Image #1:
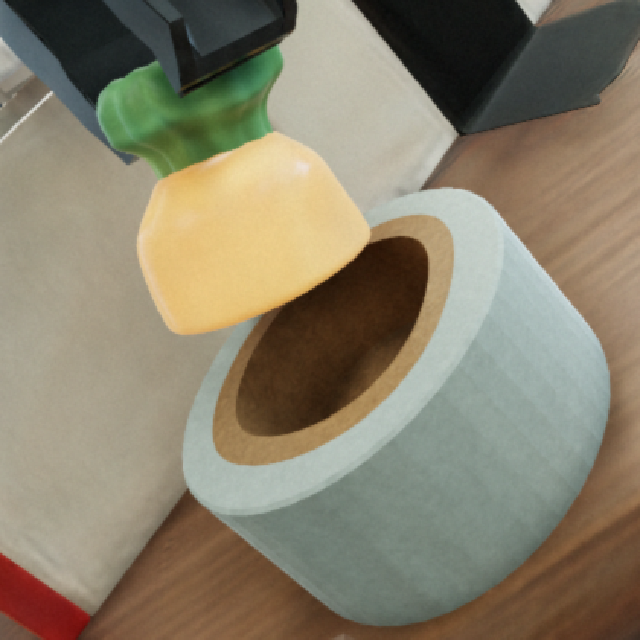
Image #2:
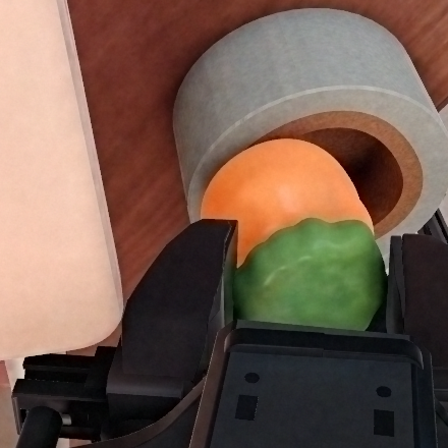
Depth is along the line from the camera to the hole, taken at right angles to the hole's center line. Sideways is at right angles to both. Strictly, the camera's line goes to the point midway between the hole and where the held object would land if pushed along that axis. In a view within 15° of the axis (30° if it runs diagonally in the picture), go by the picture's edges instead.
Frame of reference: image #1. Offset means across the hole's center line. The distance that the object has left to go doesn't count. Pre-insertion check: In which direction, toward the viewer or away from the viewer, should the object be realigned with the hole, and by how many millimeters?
Toward the viewer, 12.3 mm

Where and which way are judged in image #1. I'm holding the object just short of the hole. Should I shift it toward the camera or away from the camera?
I should shift it toward the camera.

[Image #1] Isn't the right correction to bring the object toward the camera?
Yes

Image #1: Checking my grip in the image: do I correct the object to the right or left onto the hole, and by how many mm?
Right, 1.0 mm

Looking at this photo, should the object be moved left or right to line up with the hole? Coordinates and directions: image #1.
It should be moved right.

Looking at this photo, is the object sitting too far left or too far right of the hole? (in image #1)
It's sitting too far left.

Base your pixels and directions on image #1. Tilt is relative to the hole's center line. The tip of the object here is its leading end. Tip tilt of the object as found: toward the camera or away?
As found, the tip is tilted 10° toward the camera.

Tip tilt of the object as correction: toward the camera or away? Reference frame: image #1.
As correction, the tip should be tilted 10° away from the camera.

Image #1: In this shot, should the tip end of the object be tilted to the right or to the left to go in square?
It should be tilted to the right.
